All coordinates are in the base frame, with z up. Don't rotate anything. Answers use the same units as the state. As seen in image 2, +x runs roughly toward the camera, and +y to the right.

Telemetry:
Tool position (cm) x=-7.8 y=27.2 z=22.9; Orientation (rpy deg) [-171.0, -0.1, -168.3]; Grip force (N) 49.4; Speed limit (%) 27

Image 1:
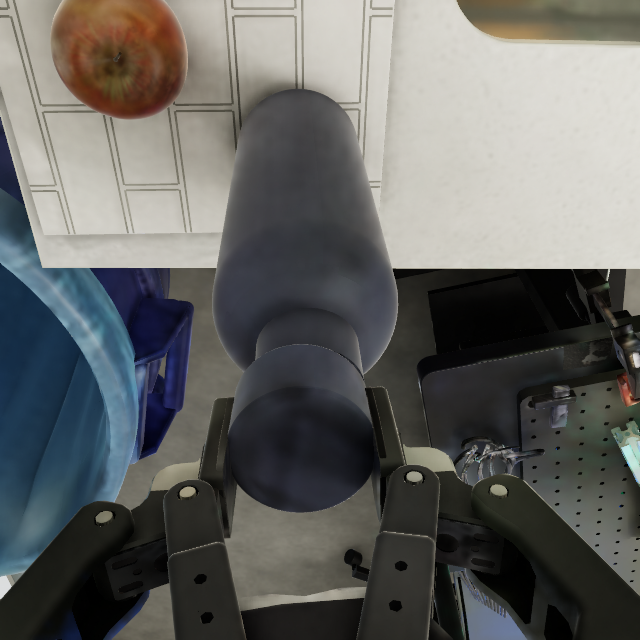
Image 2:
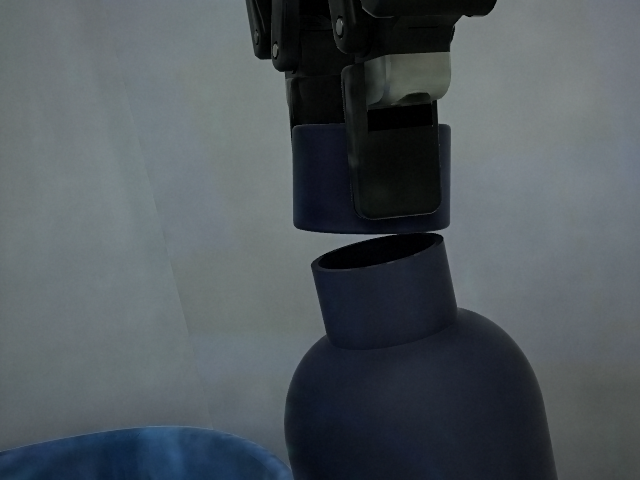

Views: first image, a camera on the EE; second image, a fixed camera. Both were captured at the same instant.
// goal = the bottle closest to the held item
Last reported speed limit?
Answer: 27%
